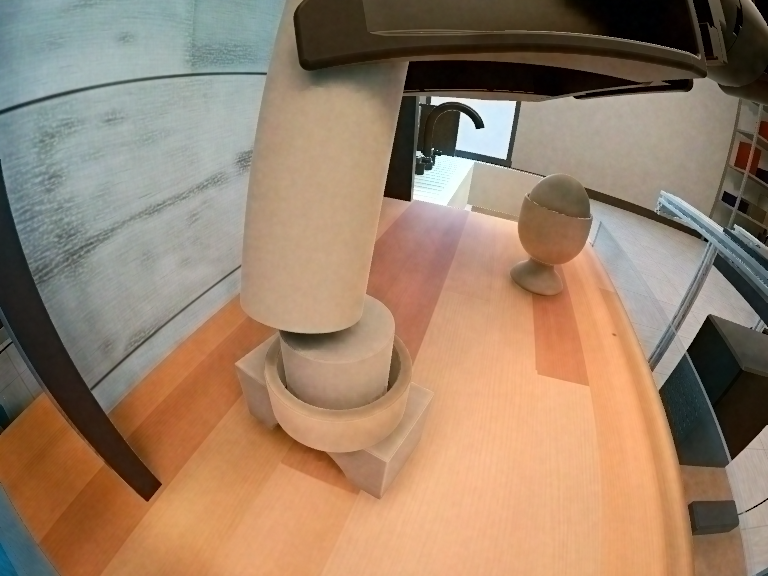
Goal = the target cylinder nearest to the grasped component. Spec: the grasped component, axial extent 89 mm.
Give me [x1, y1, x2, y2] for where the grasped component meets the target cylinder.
[110, 0, 540, 430]
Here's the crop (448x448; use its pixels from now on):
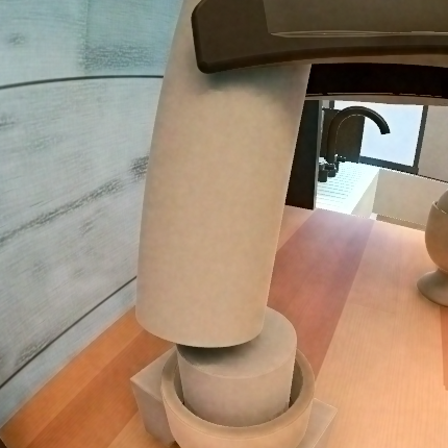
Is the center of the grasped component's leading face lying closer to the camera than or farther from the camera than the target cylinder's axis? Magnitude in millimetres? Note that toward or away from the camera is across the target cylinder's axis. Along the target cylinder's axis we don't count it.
Closer, 0.5 mm
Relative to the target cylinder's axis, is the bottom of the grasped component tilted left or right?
Left
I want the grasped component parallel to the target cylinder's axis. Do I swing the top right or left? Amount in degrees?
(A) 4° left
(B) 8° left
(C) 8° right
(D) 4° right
B
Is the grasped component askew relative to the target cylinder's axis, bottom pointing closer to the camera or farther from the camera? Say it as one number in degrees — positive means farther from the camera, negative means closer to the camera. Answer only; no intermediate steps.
-13
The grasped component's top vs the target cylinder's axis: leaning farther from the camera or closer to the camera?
Farther
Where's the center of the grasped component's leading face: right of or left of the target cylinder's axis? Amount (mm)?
Left, 8.3 mm
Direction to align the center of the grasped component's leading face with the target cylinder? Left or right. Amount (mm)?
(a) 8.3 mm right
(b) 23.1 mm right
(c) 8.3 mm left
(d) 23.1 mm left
a
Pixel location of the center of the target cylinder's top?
(236, 333)
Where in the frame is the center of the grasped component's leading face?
(199, 317)
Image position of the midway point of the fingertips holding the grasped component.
(198, 64)
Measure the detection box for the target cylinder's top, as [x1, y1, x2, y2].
[175, 300, 296, 377]
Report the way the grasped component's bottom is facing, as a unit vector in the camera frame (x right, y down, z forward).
[-0.18, 0.93, 0.32]
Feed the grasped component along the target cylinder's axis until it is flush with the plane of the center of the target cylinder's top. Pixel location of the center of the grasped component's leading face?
(200, 336)
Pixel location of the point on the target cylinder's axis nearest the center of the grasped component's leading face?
(236, 315)
